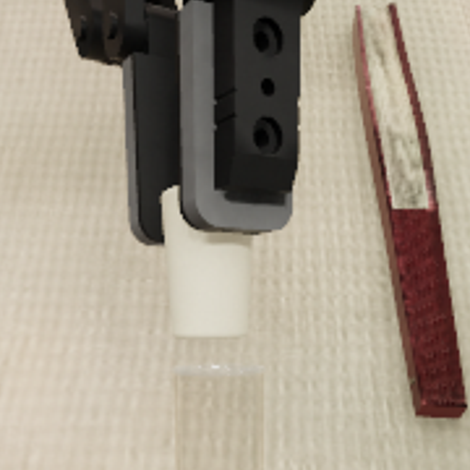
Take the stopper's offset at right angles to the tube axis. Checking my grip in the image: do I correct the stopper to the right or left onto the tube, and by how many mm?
Right, 1.7 mm
